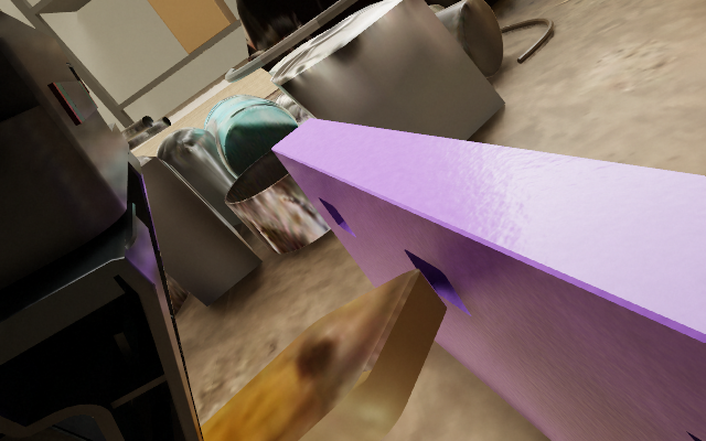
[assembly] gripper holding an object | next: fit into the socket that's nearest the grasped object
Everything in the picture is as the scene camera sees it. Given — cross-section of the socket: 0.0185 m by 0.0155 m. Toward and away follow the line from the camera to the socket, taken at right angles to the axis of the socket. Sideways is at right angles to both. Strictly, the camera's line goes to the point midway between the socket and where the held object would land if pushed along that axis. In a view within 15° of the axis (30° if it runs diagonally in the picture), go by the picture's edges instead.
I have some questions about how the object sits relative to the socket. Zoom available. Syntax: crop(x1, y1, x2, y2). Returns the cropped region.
crop(190, 111, 520, 441)
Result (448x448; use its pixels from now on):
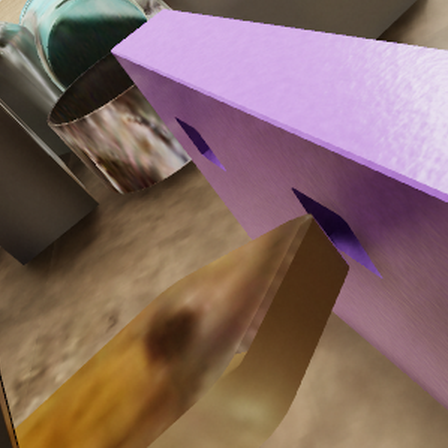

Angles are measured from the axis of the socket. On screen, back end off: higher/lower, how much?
Lower, 2°

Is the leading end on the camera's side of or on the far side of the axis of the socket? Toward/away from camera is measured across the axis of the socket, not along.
camera's side

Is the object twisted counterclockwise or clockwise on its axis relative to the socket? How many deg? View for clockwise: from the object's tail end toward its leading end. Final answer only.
counterclockwise, 1°
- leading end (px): (329, 237)
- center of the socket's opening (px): (333, 230)
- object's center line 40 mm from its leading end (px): (156, 405)
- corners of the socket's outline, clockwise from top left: (288, 184), (344, 218), (383, 279), (325, 239)
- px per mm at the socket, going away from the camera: 1.2
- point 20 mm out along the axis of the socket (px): (251, 304)
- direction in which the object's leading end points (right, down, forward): [0.73, -0.66, 0.15]
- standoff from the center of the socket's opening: 2.6 mm
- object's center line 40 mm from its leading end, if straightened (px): (150, 399)
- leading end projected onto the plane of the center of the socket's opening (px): (340, 227)
